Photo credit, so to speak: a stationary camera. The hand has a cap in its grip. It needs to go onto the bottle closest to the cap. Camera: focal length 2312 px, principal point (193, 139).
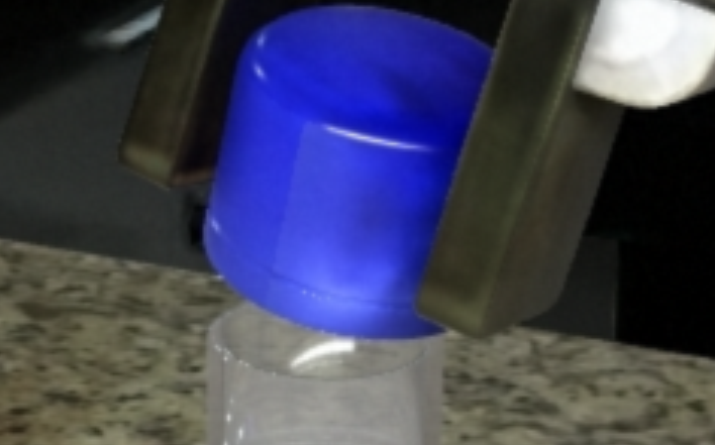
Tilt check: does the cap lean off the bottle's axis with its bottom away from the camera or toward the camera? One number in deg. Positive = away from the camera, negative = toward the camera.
+10
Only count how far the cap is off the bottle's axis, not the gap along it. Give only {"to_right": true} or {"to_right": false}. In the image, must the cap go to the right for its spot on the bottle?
{"to_right": false}
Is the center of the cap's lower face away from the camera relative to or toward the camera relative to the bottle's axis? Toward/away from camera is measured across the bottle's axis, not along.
toward
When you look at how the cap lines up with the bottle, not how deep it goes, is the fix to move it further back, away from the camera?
Yes
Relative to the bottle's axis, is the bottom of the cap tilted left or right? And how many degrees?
left, 9°
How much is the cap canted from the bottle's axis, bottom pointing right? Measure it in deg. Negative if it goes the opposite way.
-9
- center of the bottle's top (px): (325, 335)
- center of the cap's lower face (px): (348, 258)
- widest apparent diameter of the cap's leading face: 294 px
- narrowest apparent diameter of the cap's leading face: 149 px
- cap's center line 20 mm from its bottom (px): (384, 90)
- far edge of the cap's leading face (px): (352, 187)
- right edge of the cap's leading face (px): (492, 282)
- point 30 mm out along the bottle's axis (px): (330, 65)
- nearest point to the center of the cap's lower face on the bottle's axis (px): (327, 252)
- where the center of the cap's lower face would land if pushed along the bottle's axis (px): (346, 341)
